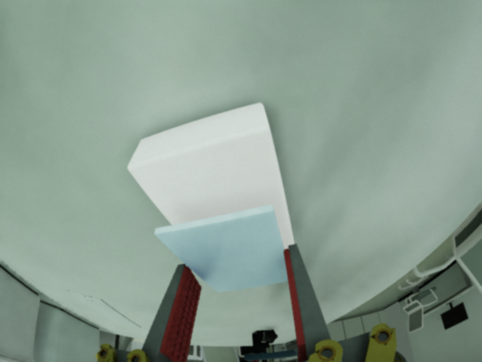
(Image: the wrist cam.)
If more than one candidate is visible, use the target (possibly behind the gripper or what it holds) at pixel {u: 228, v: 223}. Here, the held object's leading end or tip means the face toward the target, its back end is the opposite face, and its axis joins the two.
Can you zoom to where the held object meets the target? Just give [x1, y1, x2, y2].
[0, 60, 290, 350]
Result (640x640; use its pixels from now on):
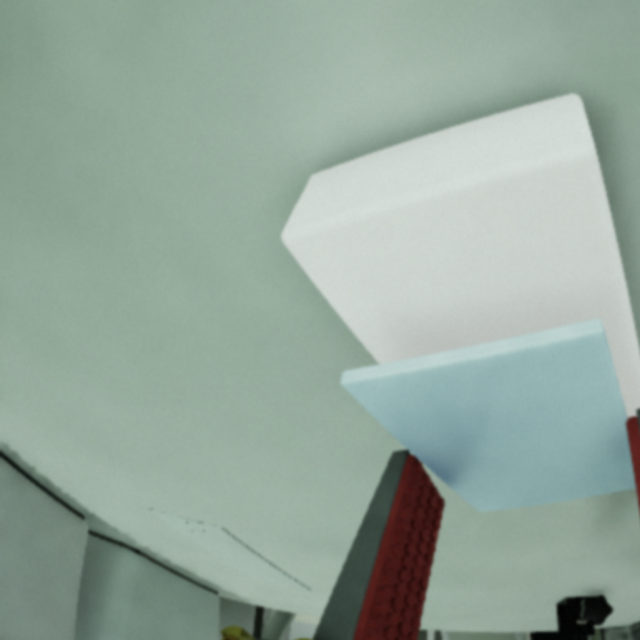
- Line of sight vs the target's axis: 54°
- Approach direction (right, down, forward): [-0.04, -0.69, 0.73]
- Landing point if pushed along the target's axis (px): [520, 393]
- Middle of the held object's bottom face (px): [521, 439]
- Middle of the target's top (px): [505, 359]

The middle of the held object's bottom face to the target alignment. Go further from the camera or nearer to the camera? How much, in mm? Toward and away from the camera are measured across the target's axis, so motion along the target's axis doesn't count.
16.2 mm nearer
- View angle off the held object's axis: 63°

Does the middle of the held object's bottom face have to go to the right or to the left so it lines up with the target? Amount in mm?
3.8 mm left

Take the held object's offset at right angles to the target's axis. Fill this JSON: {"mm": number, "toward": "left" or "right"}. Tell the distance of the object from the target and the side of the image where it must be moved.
{"mm": 3.8, "toward": "left"}

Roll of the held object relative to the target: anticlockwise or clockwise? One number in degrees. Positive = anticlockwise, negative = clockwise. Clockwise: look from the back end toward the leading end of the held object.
0

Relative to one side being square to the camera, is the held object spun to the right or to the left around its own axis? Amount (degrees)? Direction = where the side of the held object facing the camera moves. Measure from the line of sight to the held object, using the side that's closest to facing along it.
15° left
